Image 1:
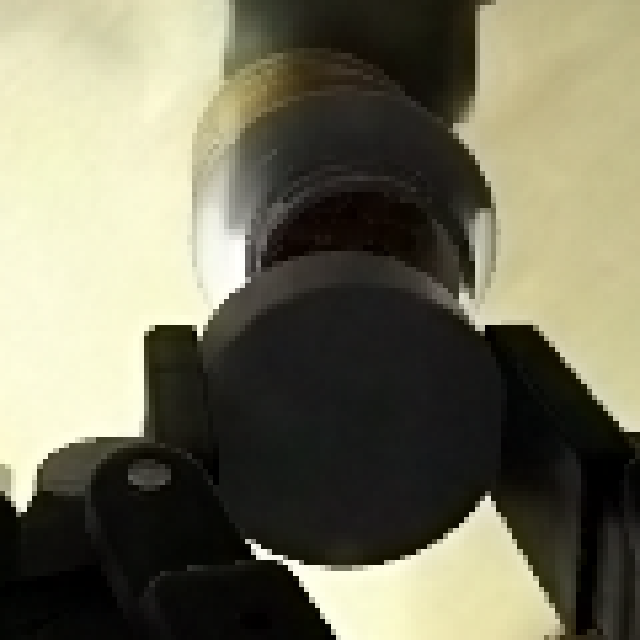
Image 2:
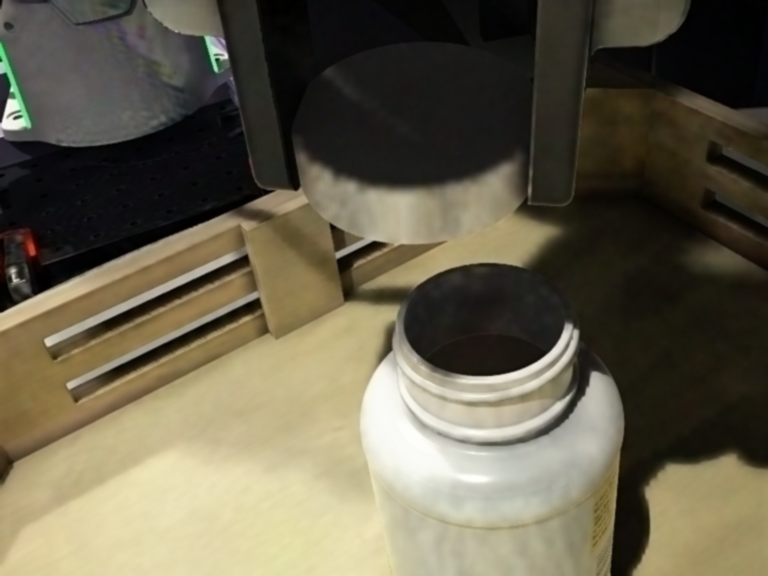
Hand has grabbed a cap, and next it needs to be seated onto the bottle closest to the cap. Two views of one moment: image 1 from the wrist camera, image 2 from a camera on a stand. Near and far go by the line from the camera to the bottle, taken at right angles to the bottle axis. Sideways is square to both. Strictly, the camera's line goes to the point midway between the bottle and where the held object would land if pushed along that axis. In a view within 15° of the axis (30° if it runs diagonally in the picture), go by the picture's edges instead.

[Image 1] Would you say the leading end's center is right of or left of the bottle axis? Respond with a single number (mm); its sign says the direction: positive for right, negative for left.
-9.5
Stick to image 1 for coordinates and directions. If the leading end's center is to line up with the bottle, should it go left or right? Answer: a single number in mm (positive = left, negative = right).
-9.5
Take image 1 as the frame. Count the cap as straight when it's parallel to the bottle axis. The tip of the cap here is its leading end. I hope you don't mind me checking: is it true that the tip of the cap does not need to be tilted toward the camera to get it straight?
Yes
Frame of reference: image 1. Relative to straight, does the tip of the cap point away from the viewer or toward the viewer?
toward
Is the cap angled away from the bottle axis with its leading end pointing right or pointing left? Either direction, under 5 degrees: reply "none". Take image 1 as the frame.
none
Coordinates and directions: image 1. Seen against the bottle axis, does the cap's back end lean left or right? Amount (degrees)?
Right, 1 degree
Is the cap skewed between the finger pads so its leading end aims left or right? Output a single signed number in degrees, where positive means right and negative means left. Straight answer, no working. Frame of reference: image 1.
0
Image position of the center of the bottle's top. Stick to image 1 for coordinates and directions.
(363, 284)
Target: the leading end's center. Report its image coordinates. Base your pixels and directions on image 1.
(335, 390)
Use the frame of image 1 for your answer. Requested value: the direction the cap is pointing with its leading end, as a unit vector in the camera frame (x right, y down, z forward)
[0.00, -0.25, 0.97]
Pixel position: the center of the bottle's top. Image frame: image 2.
(483, 317)
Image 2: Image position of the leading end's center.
(418, 161)
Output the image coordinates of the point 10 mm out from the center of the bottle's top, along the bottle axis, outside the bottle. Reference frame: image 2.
(481, 278)
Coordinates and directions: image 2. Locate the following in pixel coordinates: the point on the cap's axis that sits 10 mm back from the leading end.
(415, 112)
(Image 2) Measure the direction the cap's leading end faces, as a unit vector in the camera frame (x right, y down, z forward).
[0.08, 0.68, 0.72]
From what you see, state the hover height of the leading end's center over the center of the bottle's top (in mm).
38.3 mm
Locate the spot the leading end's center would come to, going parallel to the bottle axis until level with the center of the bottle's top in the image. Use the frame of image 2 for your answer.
(436, 326)
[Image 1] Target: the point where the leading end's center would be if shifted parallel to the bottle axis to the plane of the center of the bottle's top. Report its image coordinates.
(308, 302)
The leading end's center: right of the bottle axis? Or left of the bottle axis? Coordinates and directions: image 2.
Left
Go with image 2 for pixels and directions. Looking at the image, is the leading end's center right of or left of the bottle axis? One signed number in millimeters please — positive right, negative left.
-9.4
